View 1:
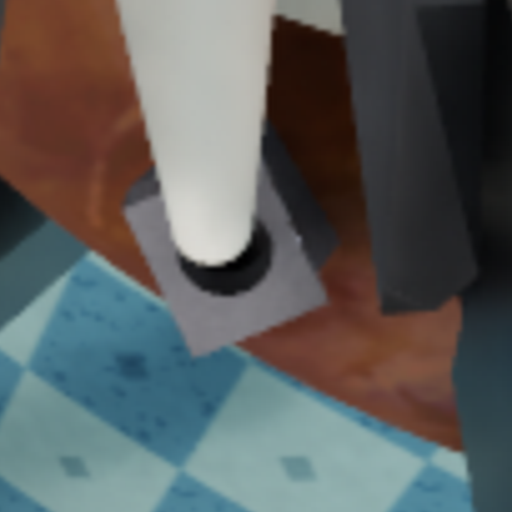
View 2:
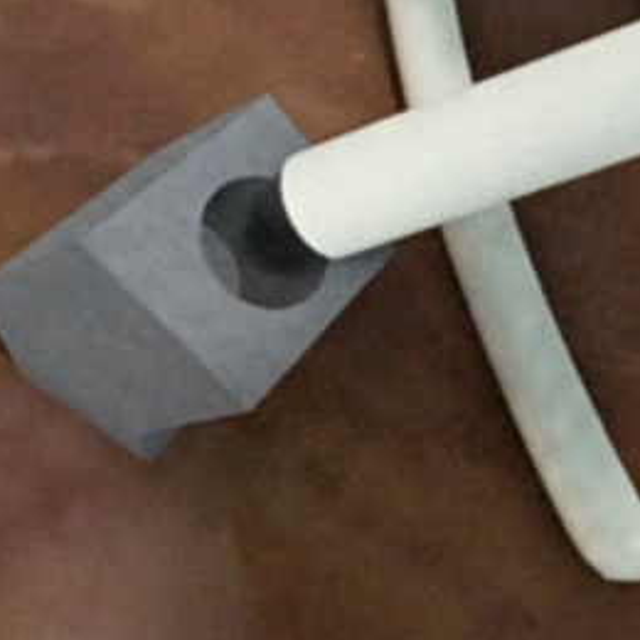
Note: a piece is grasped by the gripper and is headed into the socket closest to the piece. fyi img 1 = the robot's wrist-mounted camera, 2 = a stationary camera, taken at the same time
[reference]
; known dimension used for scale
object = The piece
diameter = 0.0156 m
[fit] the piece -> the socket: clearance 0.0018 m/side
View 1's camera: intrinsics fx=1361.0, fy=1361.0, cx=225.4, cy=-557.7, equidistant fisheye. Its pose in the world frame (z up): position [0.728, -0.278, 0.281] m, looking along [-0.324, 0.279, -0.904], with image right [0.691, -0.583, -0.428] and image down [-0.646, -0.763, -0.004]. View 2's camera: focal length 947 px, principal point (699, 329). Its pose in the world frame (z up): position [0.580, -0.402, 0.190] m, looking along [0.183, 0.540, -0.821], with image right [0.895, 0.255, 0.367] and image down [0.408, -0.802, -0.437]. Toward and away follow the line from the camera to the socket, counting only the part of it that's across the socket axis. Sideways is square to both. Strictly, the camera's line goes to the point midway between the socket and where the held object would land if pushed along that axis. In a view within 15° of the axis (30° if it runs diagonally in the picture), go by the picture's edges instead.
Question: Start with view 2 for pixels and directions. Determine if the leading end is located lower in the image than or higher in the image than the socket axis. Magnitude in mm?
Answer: 2.1 mm higher
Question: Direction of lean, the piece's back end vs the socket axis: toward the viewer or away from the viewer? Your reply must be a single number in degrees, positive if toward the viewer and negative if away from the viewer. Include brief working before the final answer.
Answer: Leading end at (320, 206)
30 mm back along its center line: (502, 139)
If it were straight, that would be at (461, 150)
The difference has a component of 51.4 px away from the viewer
At about 5.27 px/mm, that's 51.4 / 5.27 = 9.8 mm
Its back end leans asin(9.8 / 30) = 19° that way, so its leading end points toward the viewer
So: -19
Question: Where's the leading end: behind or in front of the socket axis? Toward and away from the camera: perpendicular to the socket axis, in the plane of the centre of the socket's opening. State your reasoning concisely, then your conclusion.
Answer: Leading end at (320, 206), socket at (267, 242)
Gap along the axis ≈ 5.4 mm
Pushed straight in, it lands at (298, 214)
Its miss has a component of 39.7 px away from the viewer
Scale that way ≈ 6.02 px/mm
Offset = 39.7 / 6.02 = 6.6 mm
So: Behind
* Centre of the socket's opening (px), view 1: (225, 251)
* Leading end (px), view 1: (212, 226)
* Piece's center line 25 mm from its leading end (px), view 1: (210, 205)
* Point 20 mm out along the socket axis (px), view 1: (226, 270)
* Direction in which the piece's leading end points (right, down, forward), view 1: [0.00, 0.67, 0.74]
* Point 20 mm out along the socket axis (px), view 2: (354, 210)
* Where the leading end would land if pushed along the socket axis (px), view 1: (211, 222)
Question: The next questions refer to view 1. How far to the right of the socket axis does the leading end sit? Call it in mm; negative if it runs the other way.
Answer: -2.7
